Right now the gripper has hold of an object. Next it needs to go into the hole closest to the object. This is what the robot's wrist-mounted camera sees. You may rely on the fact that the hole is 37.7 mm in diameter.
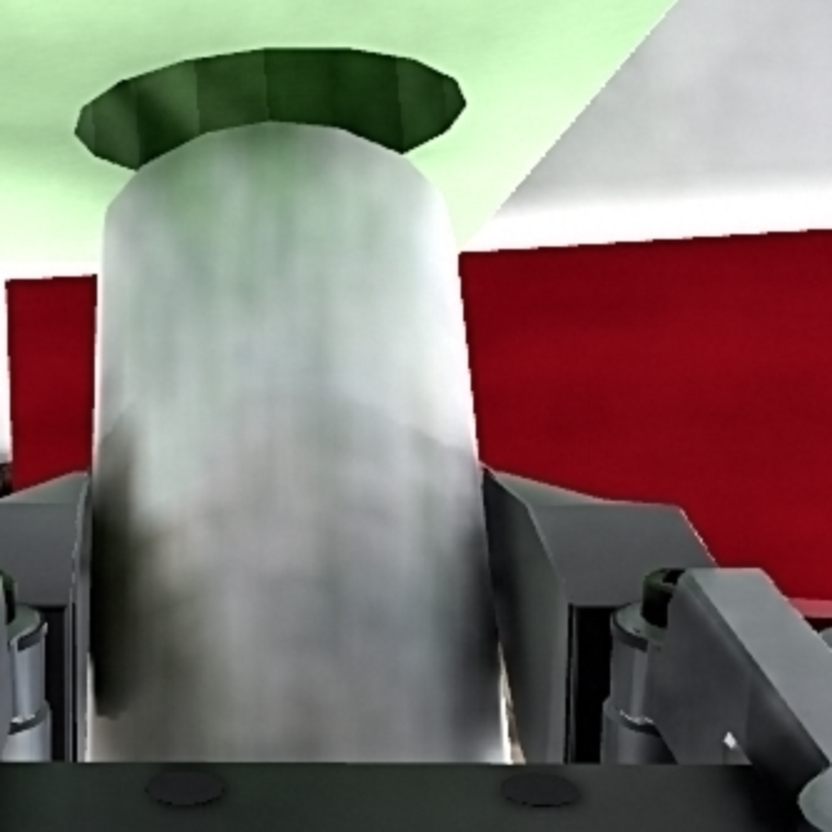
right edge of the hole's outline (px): (467, 104)
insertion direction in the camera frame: [-0.05, -0.95, 0.32]

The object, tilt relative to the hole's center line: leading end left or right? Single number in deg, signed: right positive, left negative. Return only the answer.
+1

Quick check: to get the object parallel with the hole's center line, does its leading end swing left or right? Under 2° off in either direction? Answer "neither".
neither
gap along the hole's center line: 7.4 mm
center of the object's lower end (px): (275, 230)

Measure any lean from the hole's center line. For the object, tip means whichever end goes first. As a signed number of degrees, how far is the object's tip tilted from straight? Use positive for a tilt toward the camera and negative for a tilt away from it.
-25°
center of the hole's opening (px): (269, 119)

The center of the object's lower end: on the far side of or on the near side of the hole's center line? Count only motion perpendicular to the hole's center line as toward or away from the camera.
far side

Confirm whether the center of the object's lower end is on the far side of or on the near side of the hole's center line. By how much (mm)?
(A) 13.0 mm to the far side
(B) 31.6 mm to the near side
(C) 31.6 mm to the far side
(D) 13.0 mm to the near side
A
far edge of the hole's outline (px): (274, 180)
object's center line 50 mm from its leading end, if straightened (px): (312, 731)
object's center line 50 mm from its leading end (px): (292, 654)
